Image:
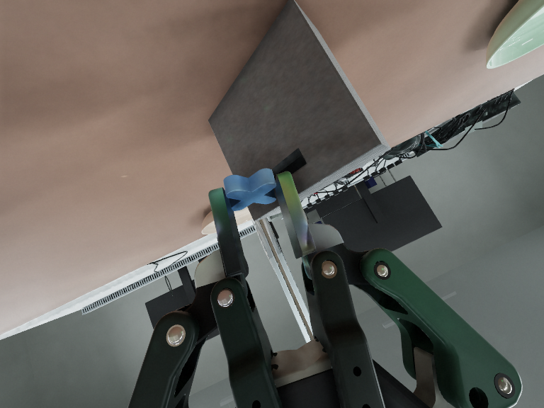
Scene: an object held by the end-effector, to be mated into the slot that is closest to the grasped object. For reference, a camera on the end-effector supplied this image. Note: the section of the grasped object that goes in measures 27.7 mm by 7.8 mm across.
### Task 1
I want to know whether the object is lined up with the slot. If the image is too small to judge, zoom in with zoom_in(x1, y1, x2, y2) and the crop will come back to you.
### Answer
zoom_in(220, 120, 350, 250)
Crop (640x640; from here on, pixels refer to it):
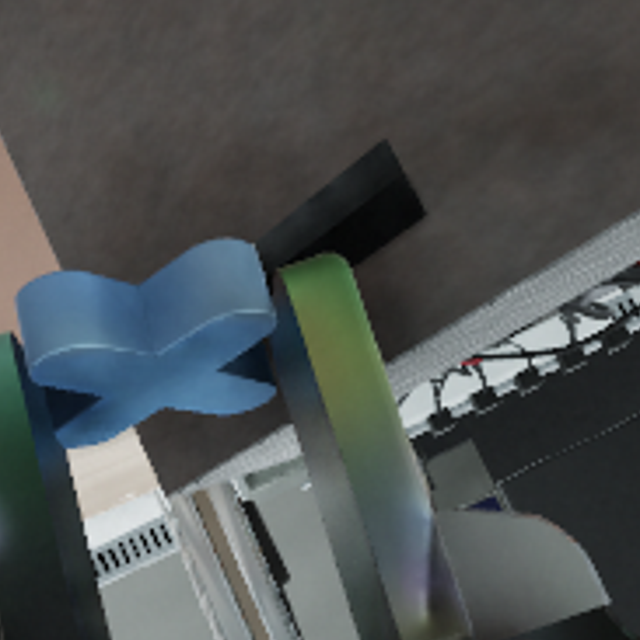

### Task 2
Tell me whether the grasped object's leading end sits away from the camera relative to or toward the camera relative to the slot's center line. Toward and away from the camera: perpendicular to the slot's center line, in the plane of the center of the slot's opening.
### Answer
Away

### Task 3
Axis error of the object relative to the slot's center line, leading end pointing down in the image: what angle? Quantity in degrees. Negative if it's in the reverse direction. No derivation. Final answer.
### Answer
14

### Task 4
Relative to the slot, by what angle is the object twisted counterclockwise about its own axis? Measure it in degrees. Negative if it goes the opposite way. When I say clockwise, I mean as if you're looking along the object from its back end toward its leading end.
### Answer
-1

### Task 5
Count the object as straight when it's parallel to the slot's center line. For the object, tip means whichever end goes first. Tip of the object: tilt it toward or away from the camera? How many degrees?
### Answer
Away, 4°

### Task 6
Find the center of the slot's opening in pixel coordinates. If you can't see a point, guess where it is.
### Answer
[308, 249]

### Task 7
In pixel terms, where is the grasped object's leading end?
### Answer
[256, 371]

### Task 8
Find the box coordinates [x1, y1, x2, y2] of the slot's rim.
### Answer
[209, 137, 427, 346]

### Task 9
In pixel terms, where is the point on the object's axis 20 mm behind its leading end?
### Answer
[115, 347]

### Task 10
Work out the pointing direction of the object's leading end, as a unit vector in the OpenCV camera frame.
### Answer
[0.68, 0.09, 0.73]

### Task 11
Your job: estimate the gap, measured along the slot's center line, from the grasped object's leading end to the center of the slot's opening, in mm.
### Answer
9.5

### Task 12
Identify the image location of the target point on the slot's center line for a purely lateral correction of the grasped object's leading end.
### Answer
[258, 251]

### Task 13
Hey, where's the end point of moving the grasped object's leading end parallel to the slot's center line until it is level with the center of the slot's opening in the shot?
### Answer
[305, 362]

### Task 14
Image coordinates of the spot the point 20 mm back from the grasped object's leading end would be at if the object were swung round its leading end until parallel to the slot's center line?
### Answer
[128, 397]
